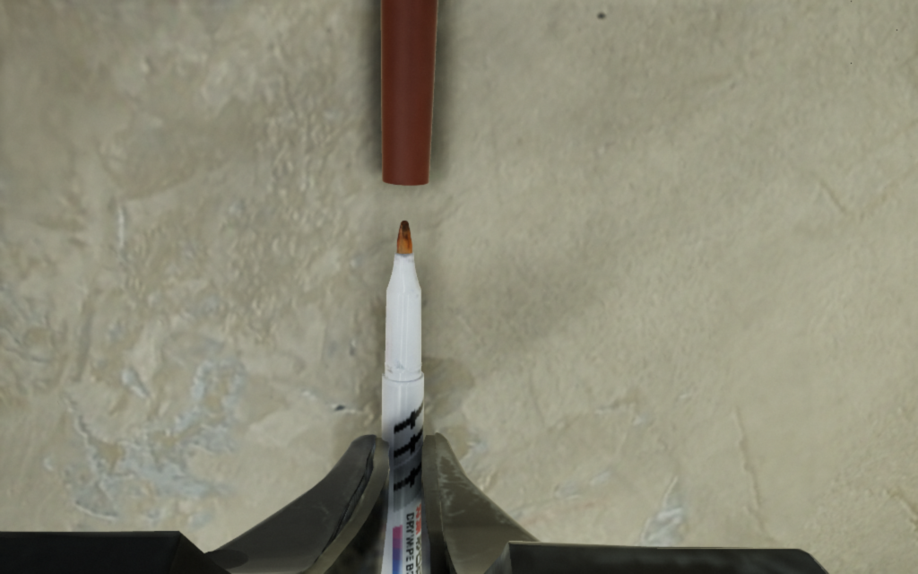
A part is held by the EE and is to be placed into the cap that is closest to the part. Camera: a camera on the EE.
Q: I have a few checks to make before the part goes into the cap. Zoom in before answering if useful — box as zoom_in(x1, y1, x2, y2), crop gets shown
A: zoom_in(280, 140, 510, 370)
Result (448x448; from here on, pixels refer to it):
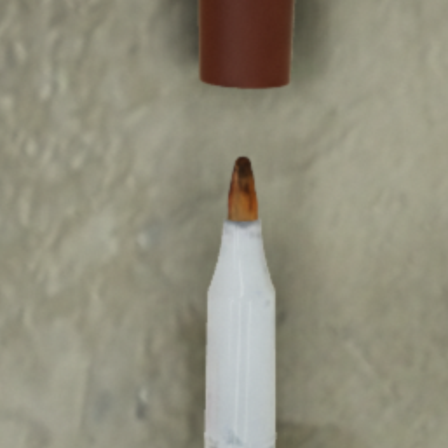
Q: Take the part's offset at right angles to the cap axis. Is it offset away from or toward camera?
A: Toward
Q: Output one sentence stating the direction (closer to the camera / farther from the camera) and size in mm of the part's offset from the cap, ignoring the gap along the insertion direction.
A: The part is 7.3 mm closer to the camera.
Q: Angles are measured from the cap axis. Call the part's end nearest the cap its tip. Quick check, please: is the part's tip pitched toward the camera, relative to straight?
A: No
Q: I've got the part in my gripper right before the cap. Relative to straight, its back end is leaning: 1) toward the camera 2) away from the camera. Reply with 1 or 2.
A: 1
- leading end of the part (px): (242, 156)
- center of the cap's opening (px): (245, 81)
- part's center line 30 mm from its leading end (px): (240, 405)
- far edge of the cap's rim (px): (245, 75)
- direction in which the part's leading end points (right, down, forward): [0.03, -0.97, -0.22]
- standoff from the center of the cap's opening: 7.5 mm
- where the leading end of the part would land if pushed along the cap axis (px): (244, 91)
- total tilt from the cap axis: 6°
